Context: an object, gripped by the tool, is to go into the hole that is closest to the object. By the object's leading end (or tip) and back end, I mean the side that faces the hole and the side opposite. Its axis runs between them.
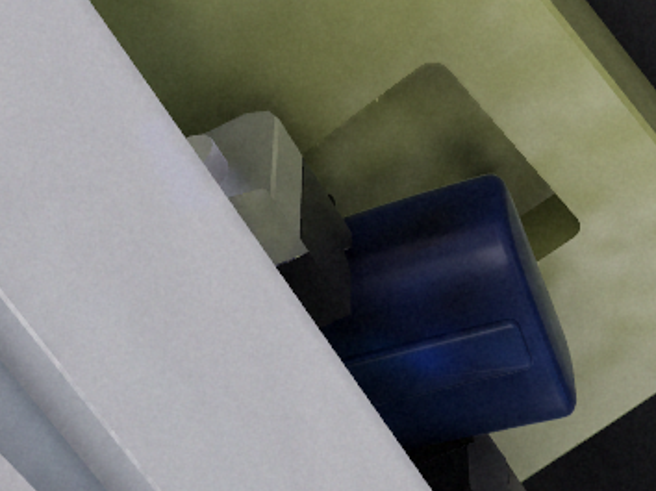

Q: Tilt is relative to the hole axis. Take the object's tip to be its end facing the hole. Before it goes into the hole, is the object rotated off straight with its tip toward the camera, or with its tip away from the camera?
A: It's rotated with its tip away from the camera.
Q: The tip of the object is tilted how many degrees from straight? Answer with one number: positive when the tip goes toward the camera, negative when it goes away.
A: -5.1°
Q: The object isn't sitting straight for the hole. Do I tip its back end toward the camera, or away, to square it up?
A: Away
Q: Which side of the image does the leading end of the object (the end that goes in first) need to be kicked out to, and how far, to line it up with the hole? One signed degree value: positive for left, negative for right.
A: 12.6°
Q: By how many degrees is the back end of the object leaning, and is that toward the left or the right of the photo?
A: 12.6°, toward the left.
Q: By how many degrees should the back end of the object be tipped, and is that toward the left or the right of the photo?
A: 12.6°, toward the right.
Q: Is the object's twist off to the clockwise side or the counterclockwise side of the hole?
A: clockwise
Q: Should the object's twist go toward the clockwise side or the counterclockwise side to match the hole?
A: counterclockwise
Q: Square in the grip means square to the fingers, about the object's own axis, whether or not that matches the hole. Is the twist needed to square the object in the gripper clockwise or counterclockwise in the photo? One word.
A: counterclockwise
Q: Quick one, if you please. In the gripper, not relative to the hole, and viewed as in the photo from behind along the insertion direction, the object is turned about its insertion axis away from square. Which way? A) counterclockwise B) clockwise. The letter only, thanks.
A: B
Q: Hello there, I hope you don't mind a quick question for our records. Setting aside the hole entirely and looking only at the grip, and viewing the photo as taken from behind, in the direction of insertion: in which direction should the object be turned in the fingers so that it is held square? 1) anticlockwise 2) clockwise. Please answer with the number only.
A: 1
